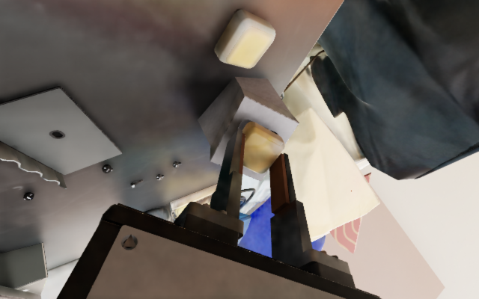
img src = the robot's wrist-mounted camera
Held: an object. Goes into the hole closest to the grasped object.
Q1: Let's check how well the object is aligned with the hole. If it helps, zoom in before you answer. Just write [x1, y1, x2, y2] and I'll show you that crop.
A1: [200, 100, 300, 200]
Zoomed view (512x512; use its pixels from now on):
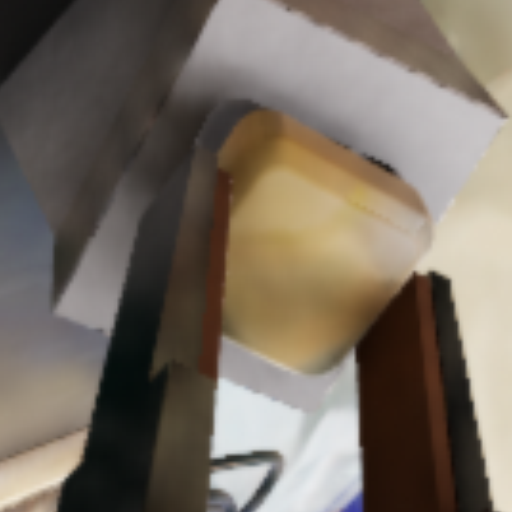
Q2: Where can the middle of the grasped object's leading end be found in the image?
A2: (286, 232)
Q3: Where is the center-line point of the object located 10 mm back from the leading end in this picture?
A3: (294, 264)
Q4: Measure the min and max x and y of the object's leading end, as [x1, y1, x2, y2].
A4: [139, 94, 436, 353]
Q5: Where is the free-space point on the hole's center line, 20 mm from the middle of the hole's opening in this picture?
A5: (287, 289)
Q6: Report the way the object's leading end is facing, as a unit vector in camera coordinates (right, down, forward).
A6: [-0.06, -0.50, 0.87]
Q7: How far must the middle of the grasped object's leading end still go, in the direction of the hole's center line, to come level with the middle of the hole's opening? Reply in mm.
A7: 3.4 mm
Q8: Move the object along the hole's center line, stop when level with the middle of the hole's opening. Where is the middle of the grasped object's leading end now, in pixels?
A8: (283, 222)
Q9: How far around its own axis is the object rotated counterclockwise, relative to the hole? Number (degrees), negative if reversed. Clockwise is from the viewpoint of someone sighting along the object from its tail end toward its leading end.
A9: -4
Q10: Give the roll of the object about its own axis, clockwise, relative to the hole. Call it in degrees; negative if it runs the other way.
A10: +4
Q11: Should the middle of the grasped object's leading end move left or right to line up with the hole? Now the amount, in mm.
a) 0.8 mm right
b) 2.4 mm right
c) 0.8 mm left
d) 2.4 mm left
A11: d
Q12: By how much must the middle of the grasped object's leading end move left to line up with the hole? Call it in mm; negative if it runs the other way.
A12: +2.4
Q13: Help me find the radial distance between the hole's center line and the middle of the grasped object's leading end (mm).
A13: 2.4 mm
